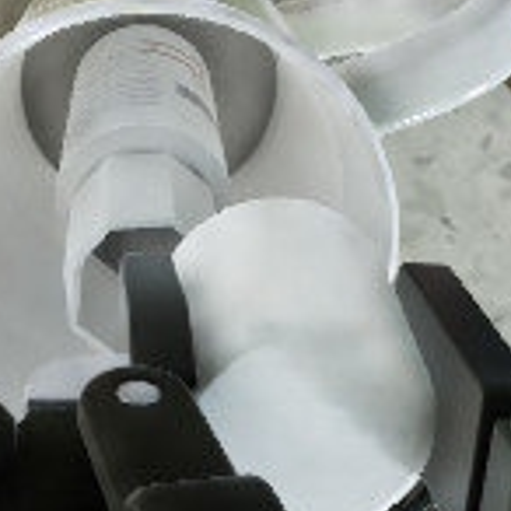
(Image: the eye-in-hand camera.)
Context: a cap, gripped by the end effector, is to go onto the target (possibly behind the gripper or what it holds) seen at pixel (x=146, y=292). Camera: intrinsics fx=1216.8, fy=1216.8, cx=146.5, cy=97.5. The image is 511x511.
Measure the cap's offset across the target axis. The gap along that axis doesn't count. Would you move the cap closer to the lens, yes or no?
No
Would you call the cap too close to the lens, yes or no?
Yes
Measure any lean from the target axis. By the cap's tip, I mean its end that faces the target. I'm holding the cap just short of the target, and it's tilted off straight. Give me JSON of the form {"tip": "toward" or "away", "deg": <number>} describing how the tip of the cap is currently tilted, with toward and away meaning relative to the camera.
{"tip": "toward", "deg": 3}
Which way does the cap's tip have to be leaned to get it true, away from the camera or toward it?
Away
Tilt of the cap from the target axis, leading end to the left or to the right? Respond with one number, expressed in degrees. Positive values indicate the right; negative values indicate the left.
-1
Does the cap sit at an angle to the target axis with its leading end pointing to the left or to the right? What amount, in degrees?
Left, 1°
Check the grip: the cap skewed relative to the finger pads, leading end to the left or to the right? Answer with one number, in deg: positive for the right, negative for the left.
+1
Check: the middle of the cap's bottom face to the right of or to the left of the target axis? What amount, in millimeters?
Right, 19.5 mm
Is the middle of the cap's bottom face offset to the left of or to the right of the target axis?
Right
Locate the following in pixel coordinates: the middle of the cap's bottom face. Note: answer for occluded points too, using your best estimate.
(271, 297)
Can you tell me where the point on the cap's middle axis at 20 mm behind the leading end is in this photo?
(291, 372)
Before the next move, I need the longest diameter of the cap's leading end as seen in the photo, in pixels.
229 px
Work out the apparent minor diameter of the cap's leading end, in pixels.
198 px
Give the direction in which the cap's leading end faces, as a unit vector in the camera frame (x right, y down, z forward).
[-0.04, -0.34, 0.94]
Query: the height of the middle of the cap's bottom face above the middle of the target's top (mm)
22.7 mm
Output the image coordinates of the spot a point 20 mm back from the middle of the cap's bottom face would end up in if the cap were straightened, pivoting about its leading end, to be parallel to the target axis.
(288, 365)
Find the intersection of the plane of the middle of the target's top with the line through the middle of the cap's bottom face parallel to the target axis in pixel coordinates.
(255, 235)
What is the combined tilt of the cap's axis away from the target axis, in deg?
3°
